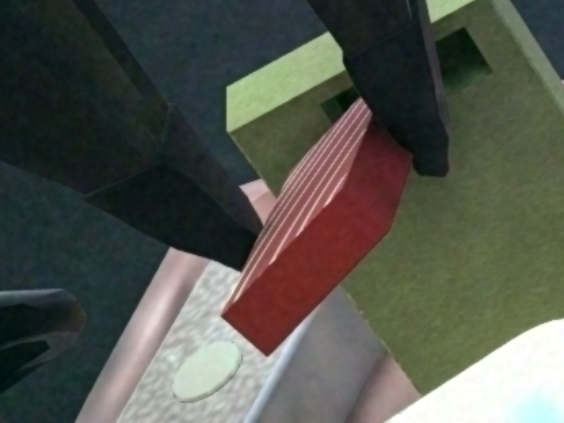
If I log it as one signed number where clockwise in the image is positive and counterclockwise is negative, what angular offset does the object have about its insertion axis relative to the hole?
-18°
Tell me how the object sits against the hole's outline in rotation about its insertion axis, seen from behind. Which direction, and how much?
Counterclockwise, 18 degrees
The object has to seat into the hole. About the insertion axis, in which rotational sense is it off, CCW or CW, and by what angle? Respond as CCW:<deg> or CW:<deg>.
CCW:18
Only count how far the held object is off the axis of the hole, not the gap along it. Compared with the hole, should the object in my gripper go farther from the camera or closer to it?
It should go closer to the camera.
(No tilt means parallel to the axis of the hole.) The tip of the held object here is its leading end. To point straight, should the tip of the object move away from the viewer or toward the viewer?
toward
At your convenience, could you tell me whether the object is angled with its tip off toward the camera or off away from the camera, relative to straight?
Away
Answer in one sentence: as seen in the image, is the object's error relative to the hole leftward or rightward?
Its error is leftward.
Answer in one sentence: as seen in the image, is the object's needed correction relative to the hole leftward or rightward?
Its needed correction is rightward.
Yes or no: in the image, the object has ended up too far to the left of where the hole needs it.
Yes
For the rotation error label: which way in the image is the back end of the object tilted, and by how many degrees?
Left, 8°
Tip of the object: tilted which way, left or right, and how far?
8° to the right
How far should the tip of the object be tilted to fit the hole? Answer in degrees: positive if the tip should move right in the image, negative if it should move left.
-8°
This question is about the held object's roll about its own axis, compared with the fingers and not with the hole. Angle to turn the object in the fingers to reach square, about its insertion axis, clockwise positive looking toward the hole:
+17°
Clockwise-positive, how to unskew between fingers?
+17°
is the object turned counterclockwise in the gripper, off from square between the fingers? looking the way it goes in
yes
